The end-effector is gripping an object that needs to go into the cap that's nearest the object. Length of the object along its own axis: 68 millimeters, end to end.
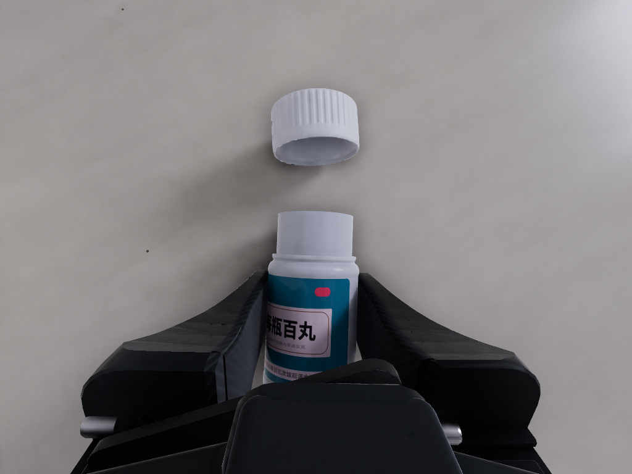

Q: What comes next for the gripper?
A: Tilt the object's rear end 5° right, pivoting on its leading end. Move the object 2 mm right. Then push it straight in.
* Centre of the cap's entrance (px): [316, 153]
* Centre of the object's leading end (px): [315, 216]
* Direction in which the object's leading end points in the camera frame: [0.04, -1.00, 0.04]
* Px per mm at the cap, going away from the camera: 0.8

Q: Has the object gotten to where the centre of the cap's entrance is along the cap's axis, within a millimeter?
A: No
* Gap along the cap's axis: 26 mm
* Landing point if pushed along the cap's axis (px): [312, 153]
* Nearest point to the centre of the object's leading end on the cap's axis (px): [319, 215]
